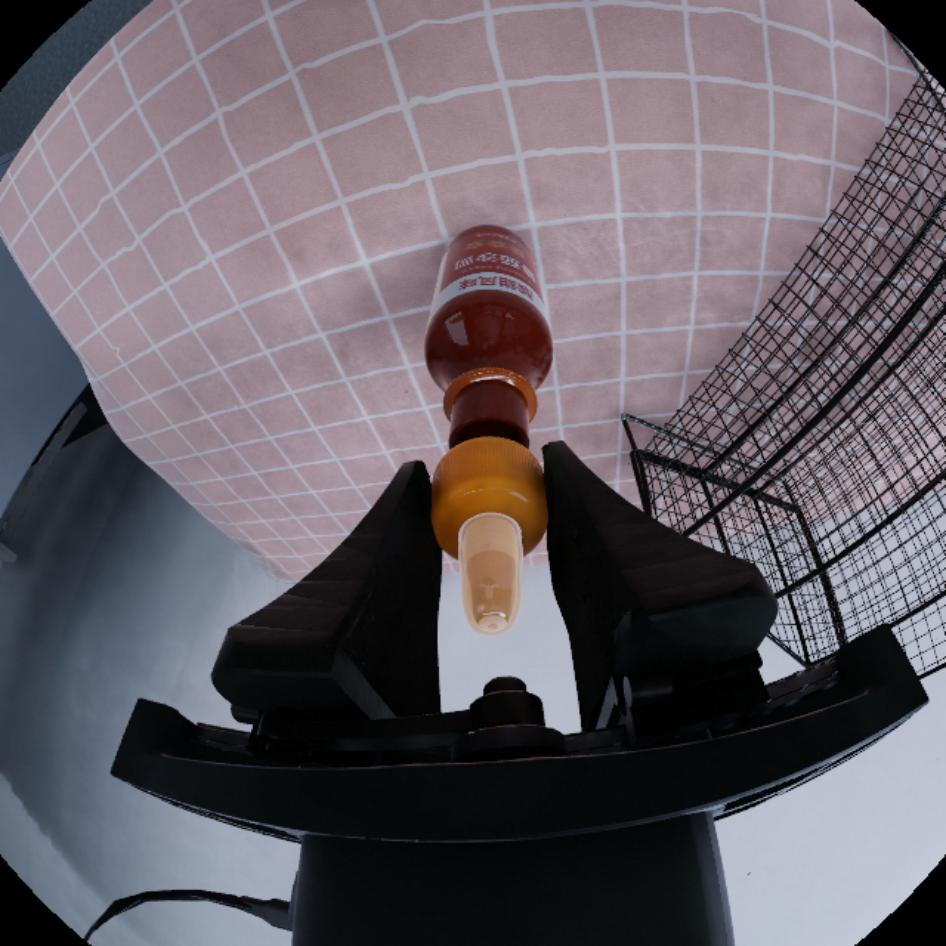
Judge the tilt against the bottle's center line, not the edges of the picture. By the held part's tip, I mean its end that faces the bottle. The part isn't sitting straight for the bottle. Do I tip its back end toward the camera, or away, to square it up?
Away
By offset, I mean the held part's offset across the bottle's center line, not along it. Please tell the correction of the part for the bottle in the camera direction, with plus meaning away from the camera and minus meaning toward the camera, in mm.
-3 mm
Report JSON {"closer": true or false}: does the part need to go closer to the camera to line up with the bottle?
{"closer": true}
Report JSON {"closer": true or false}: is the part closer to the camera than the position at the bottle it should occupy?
{"closer": false}
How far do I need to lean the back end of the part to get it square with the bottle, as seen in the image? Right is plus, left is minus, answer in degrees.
-2.6°
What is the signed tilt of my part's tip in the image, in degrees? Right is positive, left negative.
-2.6°
